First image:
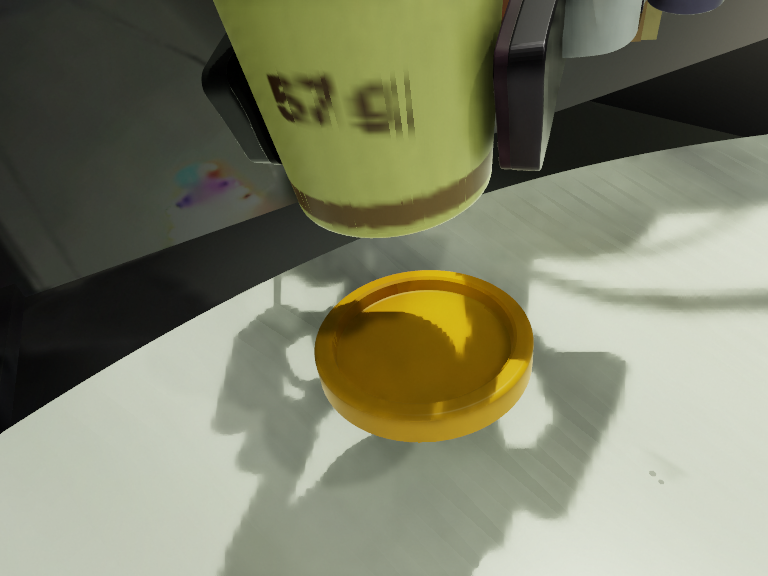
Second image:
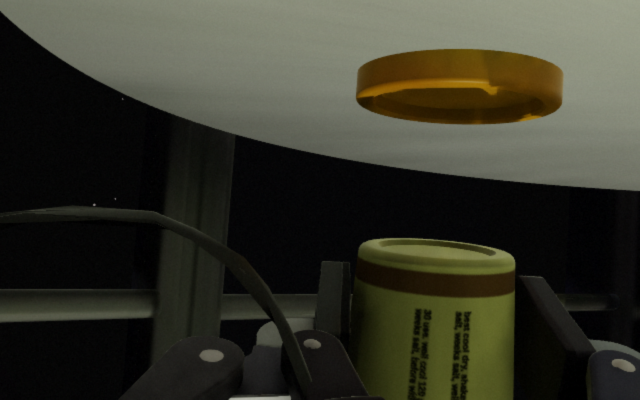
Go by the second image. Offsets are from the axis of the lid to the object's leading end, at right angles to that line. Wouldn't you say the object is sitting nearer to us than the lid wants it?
Yes

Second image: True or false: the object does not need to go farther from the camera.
False

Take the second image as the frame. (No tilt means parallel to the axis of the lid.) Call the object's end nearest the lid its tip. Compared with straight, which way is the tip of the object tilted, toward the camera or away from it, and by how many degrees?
Toward the camera, 7.4°

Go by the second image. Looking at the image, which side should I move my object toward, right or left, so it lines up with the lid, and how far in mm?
Right, 2.8 mm

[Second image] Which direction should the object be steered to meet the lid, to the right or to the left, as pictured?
It should be steered to the right.
